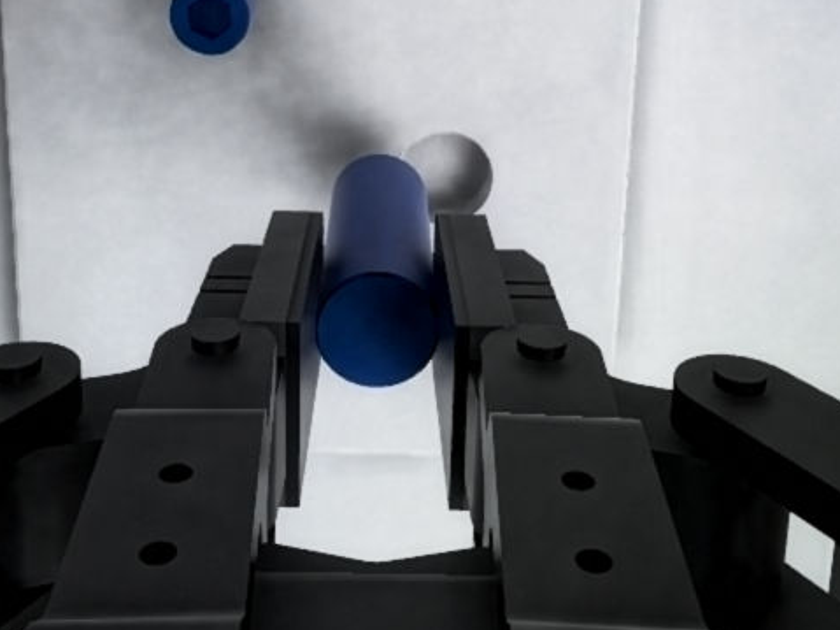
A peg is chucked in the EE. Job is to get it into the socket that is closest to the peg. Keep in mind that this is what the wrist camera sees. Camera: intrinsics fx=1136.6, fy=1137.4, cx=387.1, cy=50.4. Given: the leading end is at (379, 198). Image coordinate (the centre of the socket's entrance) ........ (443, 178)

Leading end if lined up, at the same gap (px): (445, 197)
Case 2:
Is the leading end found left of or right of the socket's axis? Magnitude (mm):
11 mm left
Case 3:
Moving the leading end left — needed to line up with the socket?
No
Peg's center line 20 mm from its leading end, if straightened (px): (376, 244)
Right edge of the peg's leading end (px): (426, 197)
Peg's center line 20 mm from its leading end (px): (378, 244)
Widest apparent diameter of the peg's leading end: 95 px
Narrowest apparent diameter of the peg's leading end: 89 px
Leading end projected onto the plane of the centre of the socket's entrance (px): (380, 179)
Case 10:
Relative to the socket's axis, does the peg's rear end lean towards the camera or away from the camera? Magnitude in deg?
0.3° towards
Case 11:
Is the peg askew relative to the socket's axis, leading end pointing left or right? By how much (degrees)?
0.7° left
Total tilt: 0.8°
